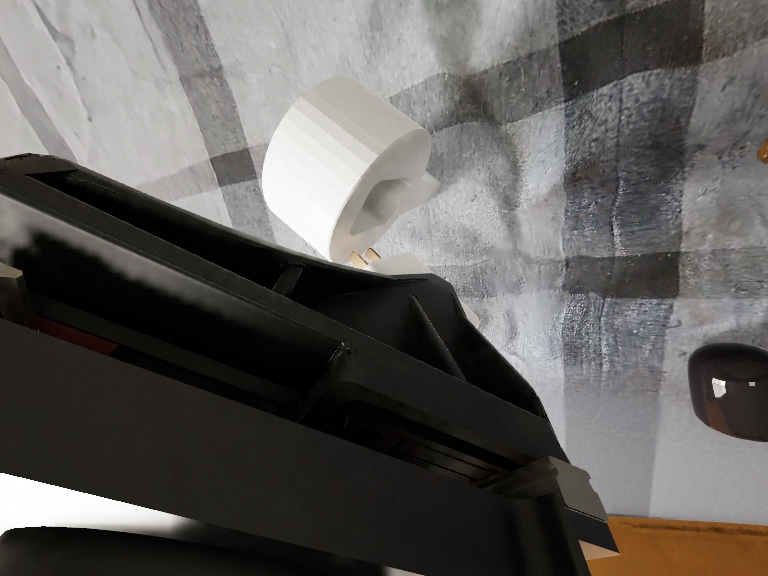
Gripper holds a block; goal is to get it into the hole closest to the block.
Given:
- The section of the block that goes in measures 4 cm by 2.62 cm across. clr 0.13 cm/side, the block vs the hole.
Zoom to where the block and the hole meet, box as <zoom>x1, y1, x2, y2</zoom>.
<zoom>220, 150, 430, 360</zoom>
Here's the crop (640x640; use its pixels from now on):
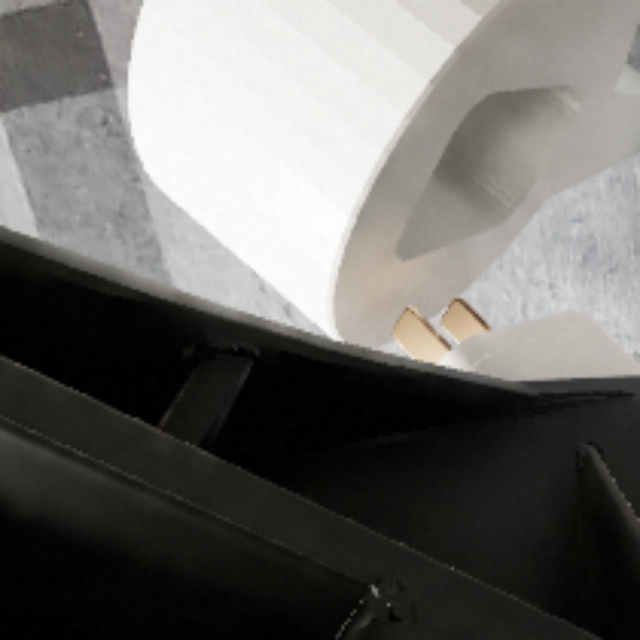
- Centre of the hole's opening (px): (495, 170)
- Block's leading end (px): (425, 313)
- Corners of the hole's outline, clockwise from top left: (473, 94), (594, 83), (511, 222), (382, 270)
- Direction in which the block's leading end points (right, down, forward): [-0.66, -0.71, 0.25]
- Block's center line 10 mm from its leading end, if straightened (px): (471, 352)
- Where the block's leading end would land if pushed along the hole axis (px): (402, 294)

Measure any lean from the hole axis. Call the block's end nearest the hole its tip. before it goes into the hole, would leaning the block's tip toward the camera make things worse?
no

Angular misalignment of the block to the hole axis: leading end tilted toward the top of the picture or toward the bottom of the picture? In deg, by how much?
Up, 5 deg

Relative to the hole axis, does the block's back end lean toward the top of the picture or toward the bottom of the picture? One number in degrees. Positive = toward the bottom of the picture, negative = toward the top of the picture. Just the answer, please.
+5

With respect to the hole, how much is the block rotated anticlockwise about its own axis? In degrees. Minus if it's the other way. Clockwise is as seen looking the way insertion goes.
-2

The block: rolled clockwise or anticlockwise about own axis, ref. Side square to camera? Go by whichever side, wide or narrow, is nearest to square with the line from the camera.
Anticlockwise
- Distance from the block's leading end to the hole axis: 24.6 mm
